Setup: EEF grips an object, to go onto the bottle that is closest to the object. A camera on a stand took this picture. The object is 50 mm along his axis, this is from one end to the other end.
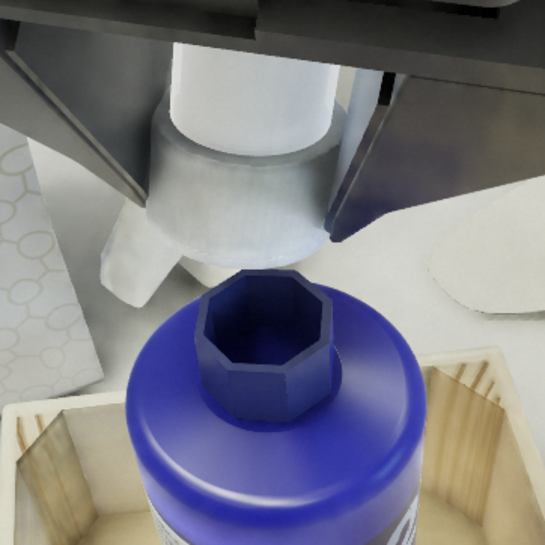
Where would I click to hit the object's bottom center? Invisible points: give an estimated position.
(238, 212)
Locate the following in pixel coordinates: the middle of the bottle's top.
(262, 318)
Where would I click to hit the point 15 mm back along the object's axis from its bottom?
(248, 124)
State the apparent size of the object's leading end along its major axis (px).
188
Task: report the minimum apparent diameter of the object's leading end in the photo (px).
107
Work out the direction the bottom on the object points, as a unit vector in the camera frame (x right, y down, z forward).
[0.02, 0.77, 0.64]
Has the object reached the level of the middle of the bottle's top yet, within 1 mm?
No
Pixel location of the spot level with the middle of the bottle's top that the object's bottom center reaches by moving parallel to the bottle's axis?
(247, 288)
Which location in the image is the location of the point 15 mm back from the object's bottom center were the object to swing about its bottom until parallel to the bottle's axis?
(230, 135)
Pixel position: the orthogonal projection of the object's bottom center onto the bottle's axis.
(255, 243)
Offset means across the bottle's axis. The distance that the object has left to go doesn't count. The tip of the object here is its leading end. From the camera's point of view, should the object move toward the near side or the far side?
Toward the near side.
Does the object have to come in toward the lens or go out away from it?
in
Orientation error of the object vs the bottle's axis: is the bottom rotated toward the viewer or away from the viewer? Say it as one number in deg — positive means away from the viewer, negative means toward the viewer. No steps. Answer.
-9
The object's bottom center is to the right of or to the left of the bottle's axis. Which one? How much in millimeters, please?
1.9 mm left
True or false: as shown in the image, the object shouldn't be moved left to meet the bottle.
True
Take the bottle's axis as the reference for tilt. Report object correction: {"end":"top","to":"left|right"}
{"end":"top","to":"left"}
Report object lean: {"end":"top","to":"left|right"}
{"end":"top","to":"right"}
